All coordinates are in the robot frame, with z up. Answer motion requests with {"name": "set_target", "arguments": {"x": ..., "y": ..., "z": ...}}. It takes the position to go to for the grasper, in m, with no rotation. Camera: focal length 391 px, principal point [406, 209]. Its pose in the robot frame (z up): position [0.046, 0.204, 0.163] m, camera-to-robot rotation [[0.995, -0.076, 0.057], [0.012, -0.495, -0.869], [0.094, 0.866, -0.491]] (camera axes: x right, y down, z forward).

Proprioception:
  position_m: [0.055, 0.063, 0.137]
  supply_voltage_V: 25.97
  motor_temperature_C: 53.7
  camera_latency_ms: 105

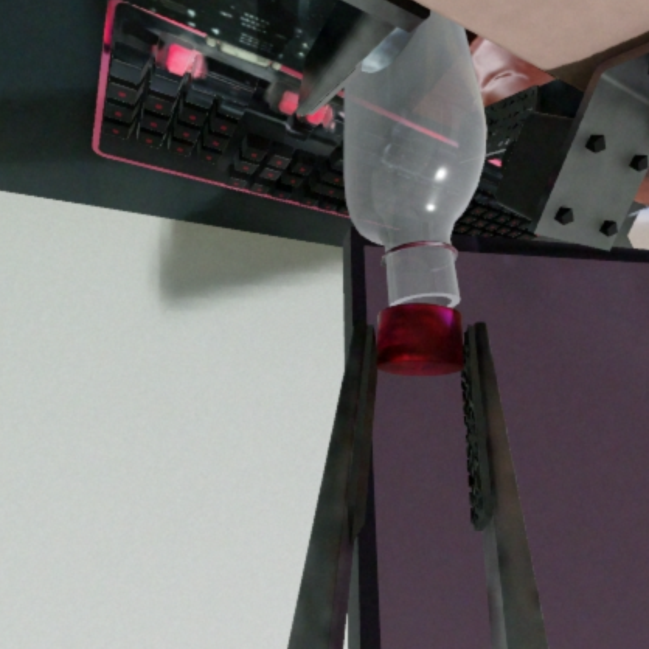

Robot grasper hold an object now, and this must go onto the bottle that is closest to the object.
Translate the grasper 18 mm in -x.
{"name": "set_target", "arguments": {"x": 0.037, "y": 0.063, "z": 0.137}}
